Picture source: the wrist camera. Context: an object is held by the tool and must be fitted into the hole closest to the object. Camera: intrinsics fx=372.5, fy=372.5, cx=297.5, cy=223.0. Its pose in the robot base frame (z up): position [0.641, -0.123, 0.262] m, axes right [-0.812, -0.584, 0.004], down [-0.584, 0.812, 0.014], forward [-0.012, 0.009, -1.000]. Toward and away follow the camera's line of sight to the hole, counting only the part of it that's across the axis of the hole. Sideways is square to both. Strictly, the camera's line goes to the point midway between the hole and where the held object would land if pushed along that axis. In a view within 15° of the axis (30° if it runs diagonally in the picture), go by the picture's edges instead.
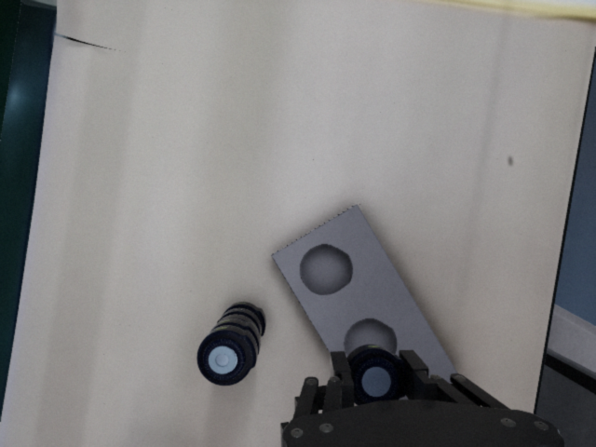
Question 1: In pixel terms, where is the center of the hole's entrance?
(370, 343)
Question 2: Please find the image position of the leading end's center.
(372, 373)
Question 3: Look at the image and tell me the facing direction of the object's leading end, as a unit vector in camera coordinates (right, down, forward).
[-0.02, 0.07, 1.00]
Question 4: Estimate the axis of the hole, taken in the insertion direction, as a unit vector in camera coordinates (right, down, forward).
[0.00, -0.01, 1.00]
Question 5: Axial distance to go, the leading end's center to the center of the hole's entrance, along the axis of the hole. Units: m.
0.0644 m
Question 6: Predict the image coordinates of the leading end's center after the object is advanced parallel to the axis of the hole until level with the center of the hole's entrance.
(353, 333)
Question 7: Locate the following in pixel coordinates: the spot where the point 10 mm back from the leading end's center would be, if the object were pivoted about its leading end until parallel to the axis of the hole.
(376, 382)
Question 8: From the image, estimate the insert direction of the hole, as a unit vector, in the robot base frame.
[0.00, 0.00, -1.00]
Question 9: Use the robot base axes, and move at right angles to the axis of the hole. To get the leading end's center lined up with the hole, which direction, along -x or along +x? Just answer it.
-x
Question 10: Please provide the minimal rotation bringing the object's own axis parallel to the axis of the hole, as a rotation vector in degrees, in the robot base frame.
[-5, -2, 0]
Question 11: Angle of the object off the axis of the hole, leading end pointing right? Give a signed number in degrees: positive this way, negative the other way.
-3
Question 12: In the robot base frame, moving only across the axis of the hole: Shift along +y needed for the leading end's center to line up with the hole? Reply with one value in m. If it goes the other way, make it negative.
-0.0014
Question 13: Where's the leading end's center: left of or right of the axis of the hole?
Left
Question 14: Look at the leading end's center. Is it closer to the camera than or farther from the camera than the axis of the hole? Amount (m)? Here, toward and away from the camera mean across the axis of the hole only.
Closer, 0.0117 m
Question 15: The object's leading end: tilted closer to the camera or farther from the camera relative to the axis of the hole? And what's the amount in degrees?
Farther, 4°
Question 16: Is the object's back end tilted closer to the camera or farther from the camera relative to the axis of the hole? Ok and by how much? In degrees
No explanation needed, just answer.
Closer, 4°
